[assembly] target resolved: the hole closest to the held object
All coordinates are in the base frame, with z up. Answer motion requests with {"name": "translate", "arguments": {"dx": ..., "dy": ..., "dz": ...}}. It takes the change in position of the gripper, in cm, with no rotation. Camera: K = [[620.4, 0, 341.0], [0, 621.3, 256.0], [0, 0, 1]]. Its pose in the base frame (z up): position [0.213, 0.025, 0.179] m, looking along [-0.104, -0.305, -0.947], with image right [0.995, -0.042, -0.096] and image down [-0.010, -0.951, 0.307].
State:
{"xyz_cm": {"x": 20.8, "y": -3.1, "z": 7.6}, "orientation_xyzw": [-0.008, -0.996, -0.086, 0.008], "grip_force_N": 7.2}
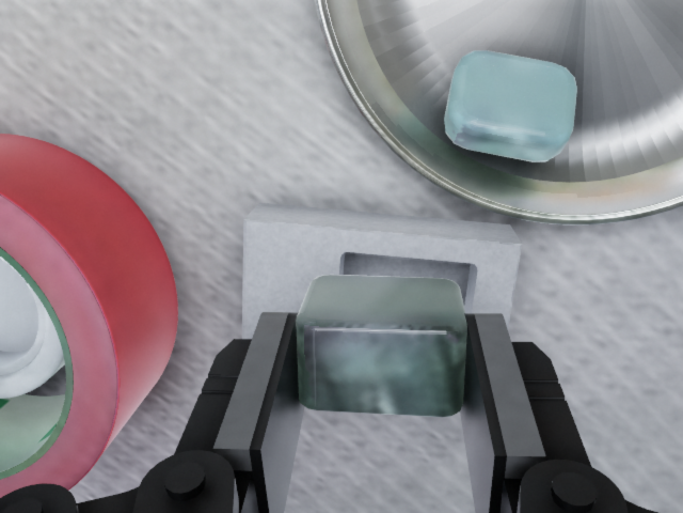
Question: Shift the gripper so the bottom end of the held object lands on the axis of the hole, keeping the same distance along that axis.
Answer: {"name": "translate", "arguments": {"dx": 0.4, "dy": -1.1, "dz": 0.0}}
